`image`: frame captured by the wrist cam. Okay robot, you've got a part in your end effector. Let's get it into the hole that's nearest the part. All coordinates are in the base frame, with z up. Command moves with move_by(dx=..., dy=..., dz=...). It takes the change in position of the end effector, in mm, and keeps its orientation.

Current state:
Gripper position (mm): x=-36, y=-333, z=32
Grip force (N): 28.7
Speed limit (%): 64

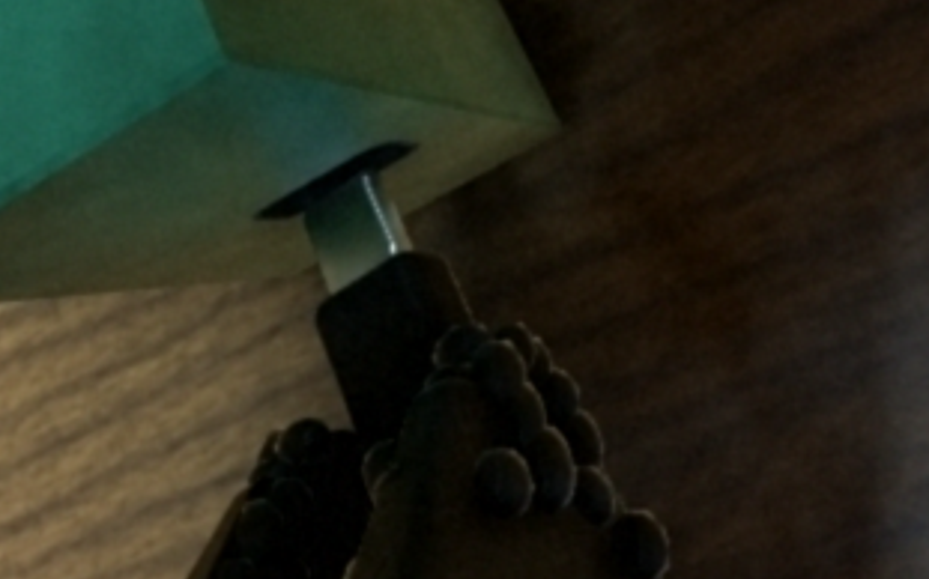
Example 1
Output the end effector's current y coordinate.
-333
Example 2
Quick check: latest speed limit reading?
64%
